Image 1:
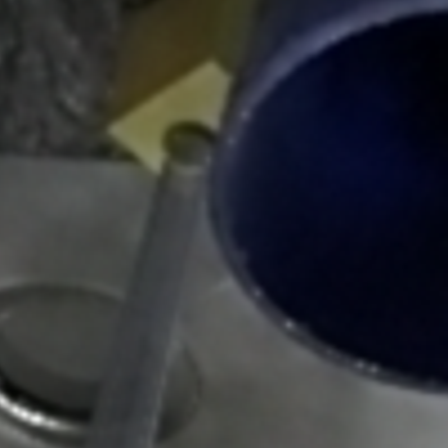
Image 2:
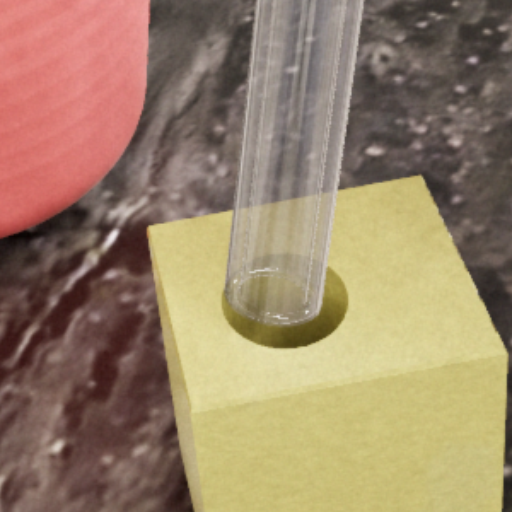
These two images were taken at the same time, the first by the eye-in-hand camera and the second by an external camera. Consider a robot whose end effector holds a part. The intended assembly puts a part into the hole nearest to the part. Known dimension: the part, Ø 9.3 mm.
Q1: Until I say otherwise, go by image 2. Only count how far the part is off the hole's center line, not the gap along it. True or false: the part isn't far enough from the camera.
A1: True
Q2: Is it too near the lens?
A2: Yes
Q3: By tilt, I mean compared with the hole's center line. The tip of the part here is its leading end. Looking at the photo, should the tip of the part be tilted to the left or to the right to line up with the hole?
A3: To the right.
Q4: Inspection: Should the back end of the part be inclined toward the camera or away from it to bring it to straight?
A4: The back end should be inclined 13° toward the camera.
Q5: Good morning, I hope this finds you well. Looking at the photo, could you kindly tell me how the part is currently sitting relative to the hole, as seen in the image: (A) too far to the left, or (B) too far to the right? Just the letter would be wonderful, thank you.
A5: A
